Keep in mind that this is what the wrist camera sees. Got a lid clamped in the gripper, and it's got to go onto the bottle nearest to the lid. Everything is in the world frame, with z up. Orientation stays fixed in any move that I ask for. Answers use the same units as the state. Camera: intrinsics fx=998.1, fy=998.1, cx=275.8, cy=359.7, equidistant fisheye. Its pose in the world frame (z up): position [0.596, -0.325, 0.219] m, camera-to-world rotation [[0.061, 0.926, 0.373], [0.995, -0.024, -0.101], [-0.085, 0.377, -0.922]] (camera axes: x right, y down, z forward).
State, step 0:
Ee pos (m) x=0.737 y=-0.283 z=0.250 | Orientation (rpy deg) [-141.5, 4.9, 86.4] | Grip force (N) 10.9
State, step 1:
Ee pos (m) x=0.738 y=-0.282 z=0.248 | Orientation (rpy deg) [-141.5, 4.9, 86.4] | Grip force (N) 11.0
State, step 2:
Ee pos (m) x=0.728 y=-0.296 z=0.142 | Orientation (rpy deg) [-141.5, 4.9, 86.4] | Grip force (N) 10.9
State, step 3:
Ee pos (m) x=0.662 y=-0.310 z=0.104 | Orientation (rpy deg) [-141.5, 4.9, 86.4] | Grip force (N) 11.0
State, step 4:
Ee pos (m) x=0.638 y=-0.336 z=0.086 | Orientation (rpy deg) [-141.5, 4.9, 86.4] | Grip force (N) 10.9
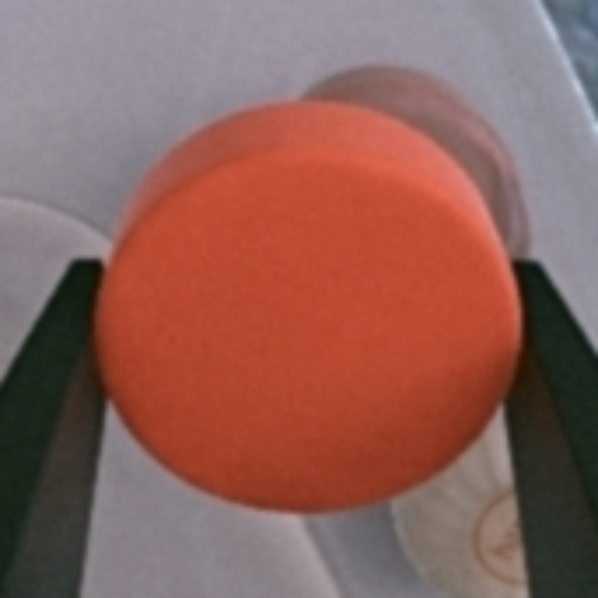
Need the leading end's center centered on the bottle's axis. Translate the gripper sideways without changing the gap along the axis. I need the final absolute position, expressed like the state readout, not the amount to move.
x=0.640 y=-0.324 z=0.086
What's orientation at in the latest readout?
[-141.5, 4.9, 86.4]
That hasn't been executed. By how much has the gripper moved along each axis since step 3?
x=-0.024 y=-0.026 z=-0.018
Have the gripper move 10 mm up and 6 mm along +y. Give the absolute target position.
x=0.638 y=-0.330 z=0.096
